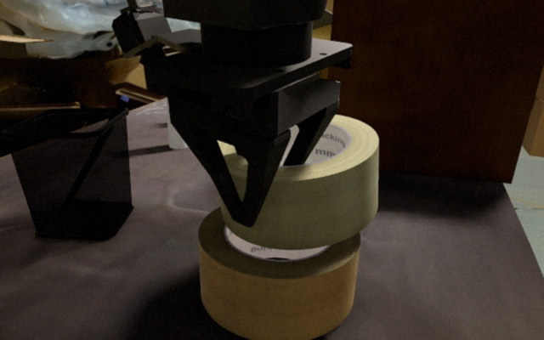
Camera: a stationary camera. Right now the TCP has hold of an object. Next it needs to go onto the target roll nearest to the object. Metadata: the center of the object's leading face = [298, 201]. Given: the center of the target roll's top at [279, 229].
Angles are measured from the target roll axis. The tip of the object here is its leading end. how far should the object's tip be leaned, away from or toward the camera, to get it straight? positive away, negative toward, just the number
-5°
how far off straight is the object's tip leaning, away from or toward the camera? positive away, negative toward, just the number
+5°
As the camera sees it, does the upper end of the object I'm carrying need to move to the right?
Yes
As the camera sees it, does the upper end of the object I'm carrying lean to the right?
No
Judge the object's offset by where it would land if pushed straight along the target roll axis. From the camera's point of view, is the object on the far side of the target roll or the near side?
The far side
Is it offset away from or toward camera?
Away
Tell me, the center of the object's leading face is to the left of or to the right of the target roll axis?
Right
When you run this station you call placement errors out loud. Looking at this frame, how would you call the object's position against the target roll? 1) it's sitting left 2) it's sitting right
2
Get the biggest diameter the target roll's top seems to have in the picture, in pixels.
162
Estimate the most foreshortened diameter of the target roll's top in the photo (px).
84
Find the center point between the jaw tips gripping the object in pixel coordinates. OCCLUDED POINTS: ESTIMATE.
[257, 212]
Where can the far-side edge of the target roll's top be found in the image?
[282, 194]
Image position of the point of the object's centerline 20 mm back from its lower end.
[296, 177]
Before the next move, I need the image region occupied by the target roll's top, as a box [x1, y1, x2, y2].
[198, 194, 360, 278]
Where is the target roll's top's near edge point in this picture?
[274, 278]
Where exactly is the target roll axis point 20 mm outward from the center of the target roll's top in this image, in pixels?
[280, 203]
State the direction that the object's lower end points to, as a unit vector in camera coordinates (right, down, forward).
[0.10, 0.89, 0.45]
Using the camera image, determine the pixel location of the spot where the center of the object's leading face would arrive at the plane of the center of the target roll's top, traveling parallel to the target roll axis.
[297, 217]
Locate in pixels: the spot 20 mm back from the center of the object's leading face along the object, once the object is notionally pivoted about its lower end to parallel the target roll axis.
[300, 176]
